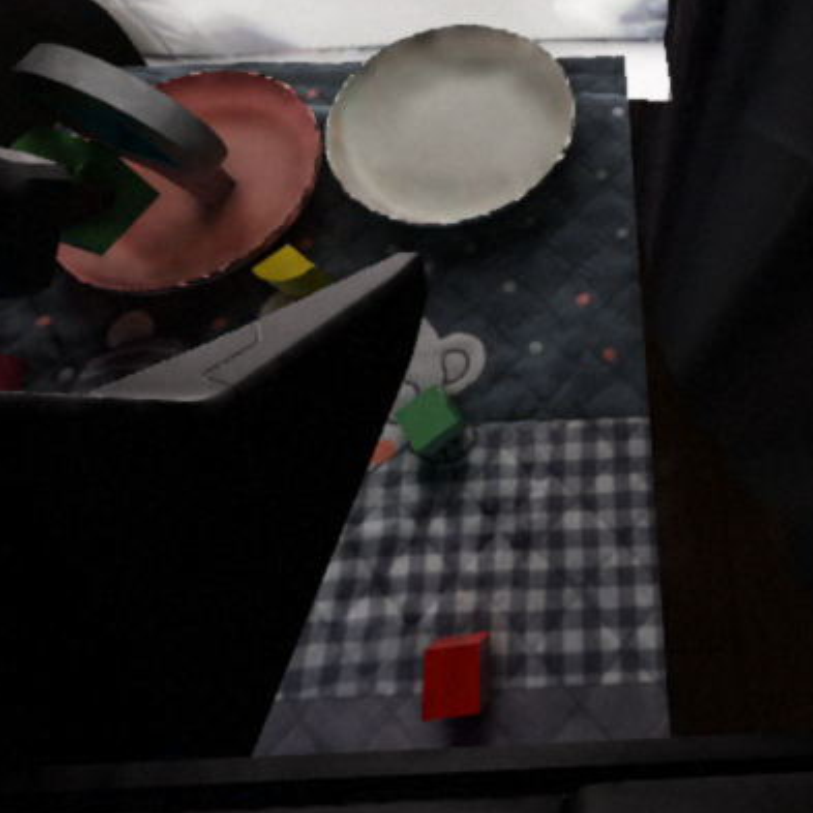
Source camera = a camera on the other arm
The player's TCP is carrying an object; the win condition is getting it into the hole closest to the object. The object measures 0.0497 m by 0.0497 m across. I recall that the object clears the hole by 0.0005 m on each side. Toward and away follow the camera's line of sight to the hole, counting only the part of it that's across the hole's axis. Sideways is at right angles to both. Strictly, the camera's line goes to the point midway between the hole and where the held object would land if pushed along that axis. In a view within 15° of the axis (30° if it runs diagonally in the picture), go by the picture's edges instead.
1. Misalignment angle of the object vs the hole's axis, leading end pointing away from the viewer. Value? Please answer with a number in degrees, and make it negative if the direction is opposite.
3
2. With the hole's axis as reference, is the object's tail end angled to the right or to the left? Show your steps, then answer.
Leading end at (102, 160)
10 mm back along its center line: (89, 172)
If it were straight, that would be at (91, 173)
The difference has a component of 2.0 px to the left
At about 2.13 px/mm, that's 2.0 / 2.13 = 0.9 mm
Its tail end leans asin(0.9 / 10) = 5° that way, so its leading end points to the right
Answer: Left
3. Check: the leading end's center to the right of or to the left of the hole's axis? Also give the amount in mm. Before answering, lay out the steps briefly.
Leading end at (102, 160), hole at (116, 134)
Gap along the axis ≈ 17.9 mm
Pushed straight in, it lands at (121, 138)
Its miss has a component of 6.7 px to the right
Scale that way ≈ 2.05 px/mm
Offset = 6.7 / 2.05 = 3.3 mm
Answer: Right, 3.3 mm
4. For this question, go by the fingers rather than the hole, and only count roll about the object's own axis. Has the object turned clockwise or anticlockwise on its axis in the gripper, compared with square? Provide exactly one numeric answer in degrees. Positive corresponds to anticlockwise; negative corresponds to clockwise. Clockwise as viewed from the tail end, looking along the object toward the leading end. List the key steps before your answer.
Across its leading end, its midline runs from (70, 134) to (130, 184)
Square in the fingers, that would run from (70, 133) to (130, 184)
So it's rolled about 1° clockwise
Answer: -1
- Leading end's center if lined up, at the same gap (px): (96, 157)
